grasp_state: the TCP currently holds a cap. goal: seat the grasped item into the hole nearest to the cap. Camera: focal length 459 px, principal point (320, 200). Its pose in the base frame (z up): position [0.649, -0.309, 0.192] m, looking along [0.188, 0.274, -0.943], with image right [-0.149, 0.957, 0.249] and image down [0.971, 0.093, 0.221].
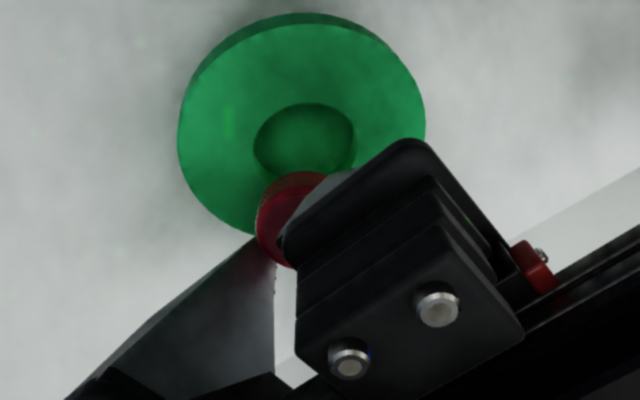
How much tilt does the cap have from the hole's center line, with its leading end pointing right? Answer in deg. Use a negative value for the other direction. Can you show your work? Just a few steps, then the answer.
Leading end at (305, 213)
10 mm back along its center line: (304, 229)
If it were straight, that would be at (309, 234)
The difference has a component of 4.0 px left
At about 3.22 px/mm, that's 4.0 / 3.22 = 1.2 mm
Its tail end leans asin(1.2 / 10) = 7° that way, so its leading end points right
Answer: 7
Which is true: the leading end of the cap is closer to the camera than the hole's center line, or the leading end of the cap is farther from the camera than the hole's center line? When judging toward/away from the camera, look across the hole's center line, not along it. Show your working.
Leading end at (305, 213), hole at (306, 151)
Gap along the axis ≈ 7.6 mm
Pushed straight in, it lands at (302, 199)
Its miss has a component of 46.0 px farther from the camera
Scale that way ≈ 2.46 px/mm
Offset = 46.0 / 2.46 = 18.7 mm
Answer: farther
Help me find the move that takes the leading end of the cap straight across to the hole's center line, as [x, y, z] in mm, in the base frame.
[-17.2, -3.1, 8.2]
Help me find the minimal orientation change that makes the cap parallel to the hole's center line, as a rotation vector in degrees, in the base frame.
[-10, 9, 5]
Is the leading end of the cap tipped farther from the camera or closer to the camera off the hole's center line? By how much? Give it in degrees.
farther, 13°
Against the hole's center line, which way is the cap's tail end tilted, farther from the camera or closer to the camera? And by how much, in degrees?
closer, 13°
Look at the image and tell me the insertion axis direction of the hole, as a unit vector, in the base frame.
[-0.43, 0.00, -0.90]
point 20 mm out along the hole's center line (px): (315, 189)
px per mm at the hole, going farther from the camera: 2.7
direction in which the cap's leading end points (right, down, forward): [0.00, -0.46, 0.89]
